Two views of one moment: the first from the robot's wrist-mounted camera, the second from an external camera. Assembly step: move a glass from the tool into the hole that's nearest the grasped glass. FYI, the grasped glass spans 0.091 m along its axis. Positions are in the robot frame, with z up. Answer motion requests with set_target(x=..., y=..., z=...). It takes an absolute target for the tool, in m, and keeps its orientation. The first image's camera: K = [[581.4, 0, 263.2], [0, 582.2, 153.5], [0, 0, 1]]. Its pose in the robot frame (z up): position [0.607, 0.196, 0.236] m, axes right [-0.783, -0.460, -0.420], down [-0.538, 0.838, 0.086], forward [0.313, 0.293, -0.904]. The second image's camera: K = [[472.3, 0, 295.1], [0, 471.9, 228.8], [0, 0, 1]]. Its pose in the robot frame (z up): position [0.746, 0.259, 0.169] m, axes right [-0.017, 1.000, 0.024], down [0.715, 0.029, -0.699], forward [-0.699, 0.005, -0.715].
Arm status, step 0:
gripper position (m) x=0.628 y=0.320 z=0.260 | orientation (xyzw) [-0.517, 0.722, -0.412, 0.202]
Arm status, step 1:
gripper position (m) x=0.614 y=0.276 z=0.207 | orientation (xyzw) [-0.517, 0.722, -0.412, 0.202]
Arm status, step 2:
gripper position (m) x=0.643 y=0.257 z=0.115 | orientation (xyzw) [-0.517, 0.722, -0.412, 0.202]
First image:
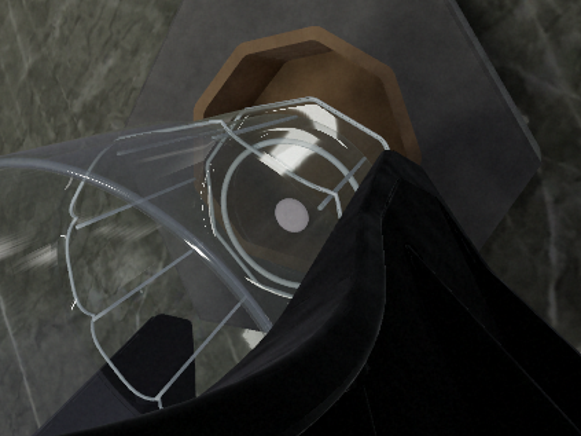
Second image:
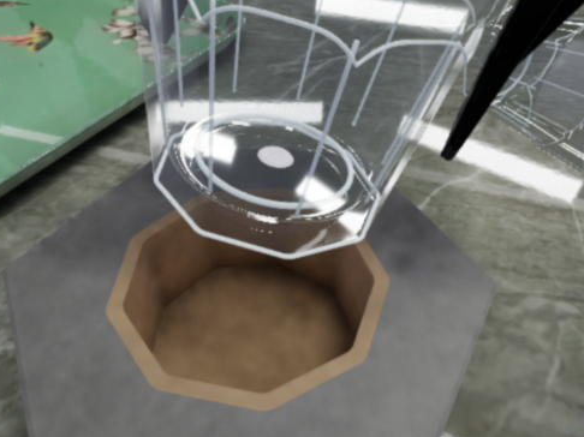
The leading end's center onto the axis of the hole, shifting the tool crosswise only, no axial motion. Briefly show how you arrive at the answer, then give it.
Now at x=0.643 y=0.257 z=0.115
Move by x=0.017 y=-0.005 z=0.000
x: 0.643 + 0.017 = 0.660
y: 0.257 - 0.005 = 0.252
z: 0.115 + 0.000 = 0.115
Answer: set_target(x=0.660, y=0.252, z=0.115)
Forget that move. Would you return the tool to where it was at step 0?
set_target(x=0.628, y=0.320, z=0.260)
